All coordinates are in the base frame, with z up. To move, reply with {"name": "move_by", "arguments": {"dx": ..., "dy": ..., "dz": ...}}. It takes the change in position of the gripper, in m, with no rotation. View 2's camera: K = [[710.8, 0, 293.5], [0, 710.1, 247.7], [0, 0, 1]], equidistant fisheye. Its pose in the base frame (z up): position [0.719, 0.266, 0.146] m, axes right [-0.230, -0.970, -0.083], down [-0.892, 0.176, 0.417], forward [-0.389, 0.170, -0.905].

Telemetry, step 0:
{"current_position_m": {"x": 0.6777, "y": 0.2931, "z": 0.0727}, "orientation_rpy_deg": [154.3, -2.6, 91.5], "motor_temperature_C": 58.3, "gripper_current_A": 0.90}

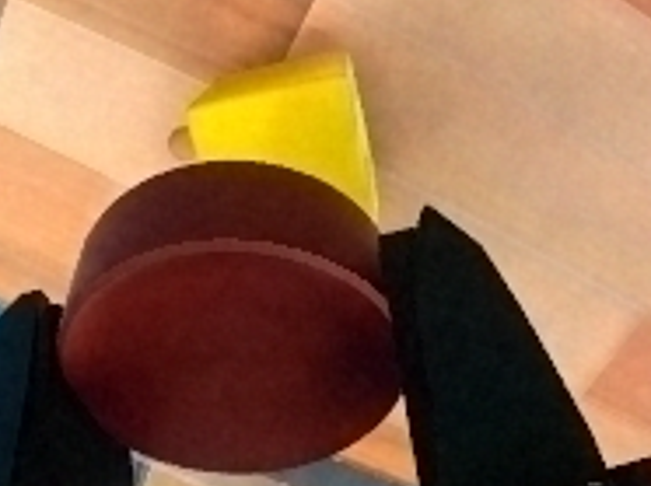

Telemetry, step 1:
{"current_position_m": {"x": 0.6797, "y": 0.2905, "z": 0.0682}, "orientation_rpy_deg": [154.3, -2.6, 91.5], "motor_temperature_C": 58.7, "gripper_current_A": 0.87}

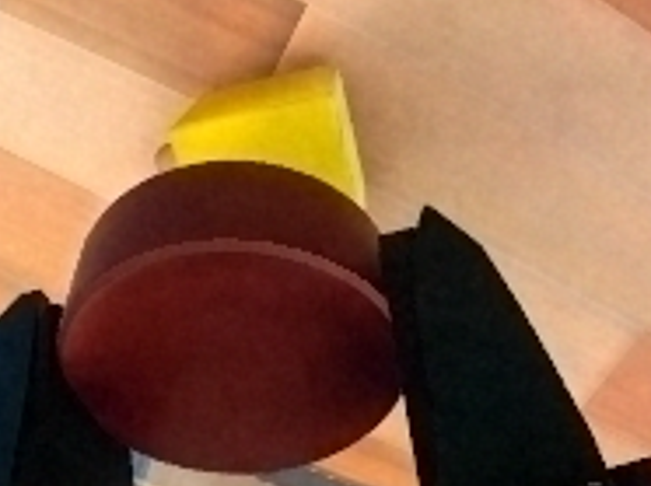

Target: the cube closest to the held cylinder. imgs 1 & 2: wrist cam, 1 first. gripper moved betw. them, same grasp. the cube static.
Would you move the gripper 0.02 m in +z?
{"name": "move_by", "arguments": {"dx": 0.0000, "dy": 0.0000, "dz": 0.0200}}

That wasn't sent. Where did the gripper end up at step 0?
{"x": 0.6777, "y": 0.2931, "z": 0.0727}

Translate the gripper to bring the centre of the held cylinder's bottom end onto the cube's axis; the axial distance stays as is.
{"name": "move_by", "arguments": {"dx": 0.0019, "dy": -0.0007, "dz": 0.0000}}
